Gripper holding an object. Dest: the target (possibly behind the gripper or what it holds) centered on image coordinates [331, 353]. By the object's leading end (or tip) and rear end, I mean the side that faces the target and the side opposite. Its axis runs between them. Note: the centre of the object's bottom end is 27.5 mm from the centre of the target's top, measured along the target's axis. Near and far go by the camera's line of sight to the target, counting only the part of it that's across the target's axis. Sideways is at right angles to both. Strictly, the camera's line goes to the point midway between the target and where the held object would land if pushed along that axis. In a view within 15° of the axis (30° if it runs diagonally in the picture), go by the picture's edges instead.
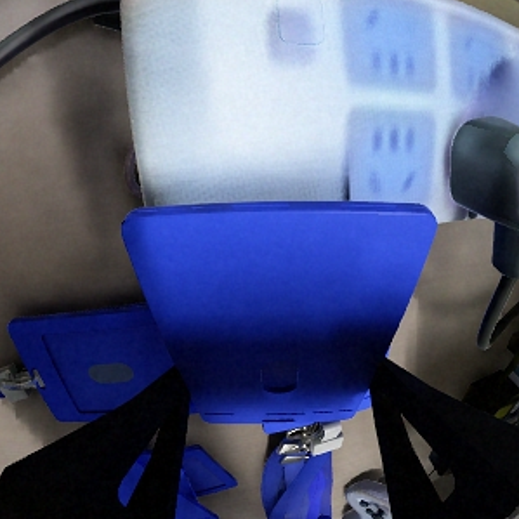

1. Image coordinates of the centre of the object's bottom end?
(279, 352)
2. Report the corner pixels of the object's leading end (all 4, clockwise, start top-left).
(121, 207), (435, 203), (351, 411), (204, 415)
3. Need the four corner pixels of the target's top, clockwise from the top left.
(254, 254), (413, 237), (373, 407), (263, 435)
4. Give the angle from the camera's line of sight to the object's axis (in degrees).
57
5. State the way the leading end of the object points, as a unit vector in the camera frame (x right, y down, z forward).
[-0.02, -0.68, 0.73]
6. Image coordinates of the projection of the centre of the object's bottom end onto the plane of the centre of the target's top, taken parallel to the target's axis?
(260, 306)
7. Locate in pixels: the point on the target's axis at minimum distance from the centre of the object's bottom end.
(356, 394)
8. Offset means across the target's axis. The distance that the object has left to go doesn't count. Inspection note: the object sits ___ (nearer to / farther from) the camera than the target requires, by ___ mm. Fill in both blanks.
Nearer to, 43.1 mm
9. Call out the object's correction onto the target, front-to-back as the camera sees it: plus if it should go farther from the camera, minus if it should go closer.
+43.1 mm
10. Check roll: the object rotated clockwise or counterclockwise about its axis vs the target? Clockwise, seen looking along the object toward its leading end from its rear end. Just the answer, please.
Counterclockwise
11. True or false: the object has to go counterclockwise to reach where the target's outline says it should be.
False.
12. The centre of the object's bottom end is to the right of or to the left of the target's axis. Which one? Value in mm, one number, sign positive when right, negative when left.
-17.4
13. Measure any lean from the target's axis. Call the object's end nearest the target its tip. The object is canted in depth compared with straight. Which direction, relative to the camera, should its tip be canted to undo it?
Away from the camera
